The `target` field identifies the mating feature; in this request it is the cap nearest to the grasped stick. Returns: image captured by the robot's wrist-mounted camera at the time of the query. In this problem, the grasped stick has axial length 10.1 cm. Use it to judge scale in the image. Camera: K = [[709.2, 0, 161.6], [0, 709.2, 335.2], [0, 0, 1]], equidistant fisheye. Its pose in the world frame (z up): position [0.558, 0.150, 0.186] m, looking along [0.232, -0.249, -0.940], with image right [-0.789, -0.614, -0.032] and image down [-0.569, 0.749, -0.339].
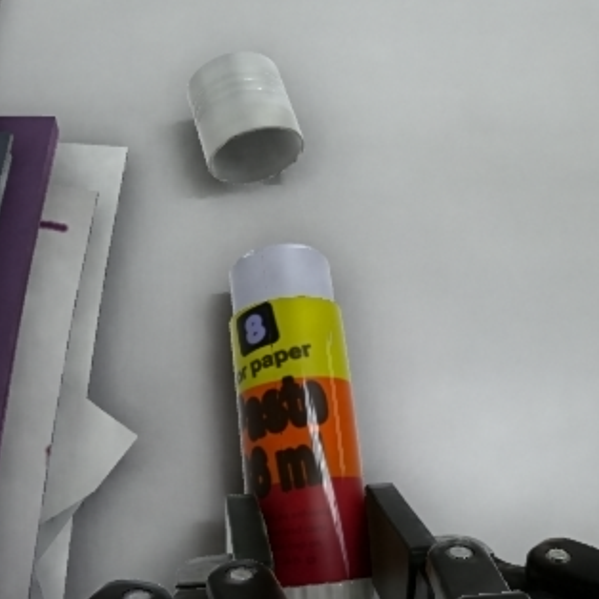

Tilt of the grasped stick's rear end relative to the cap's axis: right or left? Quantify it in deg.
left, 8°

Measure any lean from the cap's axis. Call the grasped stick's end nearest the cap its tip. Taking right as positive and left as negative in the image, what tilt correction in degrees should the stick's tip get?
-8°

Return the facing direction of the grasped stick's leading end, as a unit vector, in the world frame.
[0.66, -0.75, 0.01]

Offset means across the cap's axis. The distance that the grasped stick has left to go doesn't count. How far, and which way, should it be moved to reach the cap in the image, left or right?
3 mm right

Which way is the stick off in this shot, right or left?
It's off to the left.

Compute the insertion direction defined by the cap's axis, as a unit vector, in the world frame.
[0.76, -0.65, 0.00]

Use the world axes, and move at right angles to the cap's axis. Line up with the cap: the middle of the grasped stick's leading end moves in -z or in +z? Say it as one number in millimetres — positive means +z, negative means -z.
1
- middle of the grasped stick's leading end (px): (277, 262)
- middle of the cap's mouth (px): (256, 156)
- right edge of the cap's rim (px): (301, 143)
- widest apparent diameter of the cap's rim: 93 px
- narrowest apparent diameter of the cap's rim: 49 px
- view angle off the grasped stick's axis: 65°
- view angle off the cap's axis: 58°
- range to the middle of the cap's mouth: 20.8 cm
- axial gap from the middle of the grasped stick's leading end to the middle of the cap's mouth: 34 mm
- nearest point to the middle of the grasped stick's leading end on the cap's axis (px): (289, 259)
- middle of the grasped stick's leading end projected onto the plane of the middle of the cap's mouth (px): (246, 159)
